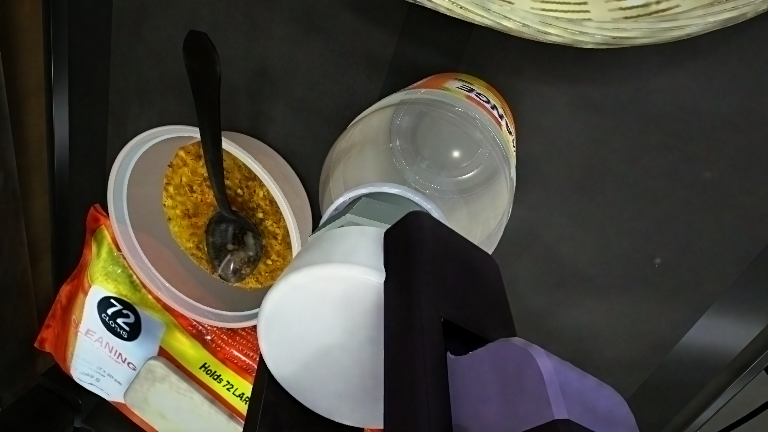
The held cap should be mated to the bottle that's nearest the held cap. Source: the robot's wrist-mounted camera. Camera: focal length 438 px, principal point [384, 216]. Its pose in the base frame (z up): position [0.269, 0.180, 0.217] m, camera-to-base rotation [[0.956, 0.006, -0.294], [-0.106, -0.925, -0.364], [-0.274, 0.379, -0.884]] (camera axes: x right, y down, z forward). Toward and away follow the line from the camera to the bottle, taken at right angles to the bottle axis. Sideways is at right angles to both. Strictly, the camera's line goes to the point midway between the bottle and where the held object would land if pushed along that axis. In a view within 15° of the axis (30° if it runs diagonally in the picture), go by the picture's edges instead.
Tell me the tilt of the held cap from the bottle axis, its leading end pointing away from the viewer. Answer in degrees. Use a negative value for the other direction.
0

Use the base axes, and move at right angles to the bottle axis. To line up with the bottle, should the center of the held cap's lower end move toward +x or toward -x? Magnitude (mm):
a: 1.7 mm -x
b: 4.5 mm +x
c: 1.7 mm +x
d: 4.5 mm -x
d

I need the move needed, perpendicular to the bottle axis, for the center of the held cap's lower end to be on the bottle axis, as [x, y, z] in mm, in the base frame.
[-4.5, 0.6, 0.0]

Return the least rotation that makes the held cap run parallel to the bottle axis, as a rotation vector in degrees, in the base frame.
[-2, -2, 0]

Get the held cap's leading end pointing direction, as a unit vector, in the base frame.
[-0.04, 0.03, -1.00]

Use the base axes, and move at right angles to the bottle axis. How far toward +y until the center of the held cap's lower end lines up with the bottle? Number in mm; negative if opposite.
0.6

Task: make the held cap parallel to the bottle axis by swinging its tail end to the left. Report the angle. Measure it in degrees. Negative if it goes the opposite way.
3

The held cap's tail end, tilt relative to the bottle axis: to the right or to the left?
right

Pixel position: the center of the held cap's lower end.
[370, 305]

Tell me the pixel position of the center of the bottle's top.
[363, 277]

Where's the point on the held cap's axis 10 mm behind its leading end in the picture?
[355, 340]

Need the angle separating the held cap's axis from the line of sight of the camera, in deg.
39

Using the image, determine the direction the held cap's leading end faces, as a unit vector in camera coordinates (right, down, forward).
[0.23, -0.41, 0.88]

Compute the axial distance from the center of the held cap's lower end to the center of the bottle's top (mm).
9.3

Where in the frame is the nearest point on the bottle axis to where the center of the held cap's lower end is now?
[348, 301]

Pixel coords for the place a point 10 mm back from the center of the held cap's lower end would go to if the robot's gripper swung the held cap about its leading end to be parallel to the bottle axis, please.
[353, 338]
